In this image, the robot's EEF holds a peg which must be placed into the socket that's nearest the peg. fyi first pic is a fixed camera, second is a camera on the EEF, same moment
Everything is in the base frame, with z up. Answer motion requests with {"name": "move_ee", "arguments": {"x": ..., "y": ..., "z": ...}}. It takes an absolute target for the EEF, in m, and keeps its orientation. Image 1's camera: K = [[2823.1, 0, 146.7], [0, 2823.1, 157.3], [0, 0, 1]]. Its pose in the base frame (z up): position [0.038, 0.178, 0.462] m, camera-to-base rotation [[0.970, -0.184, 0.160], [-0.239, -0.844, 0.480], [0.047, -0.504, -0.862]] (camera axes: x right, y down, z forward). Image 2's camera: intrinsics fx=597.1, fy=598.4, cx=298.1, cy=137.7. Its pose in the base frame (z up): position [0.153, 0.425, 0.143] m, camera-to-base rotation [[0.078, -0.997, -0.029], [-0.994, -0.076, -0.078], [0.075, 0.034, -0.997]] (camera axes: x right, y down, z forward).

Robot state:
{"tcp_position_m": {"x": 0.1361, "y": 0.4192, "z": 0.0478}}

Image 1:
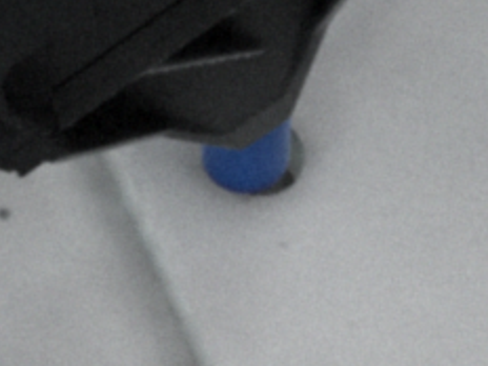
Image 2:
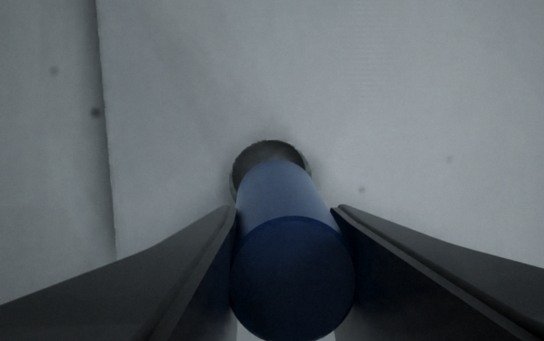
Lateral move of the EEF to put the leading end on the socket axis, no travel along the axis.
{"name": "move_ee", "arguments": {"x": 0.1392, "y": 0.4206, "z": 0.0478}}
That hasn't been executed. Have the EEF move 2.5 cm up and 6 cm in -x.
{"name": "move_ee", "arguments": {"x": 0.0761, "y": 0.4192, "z": 0.0728}}
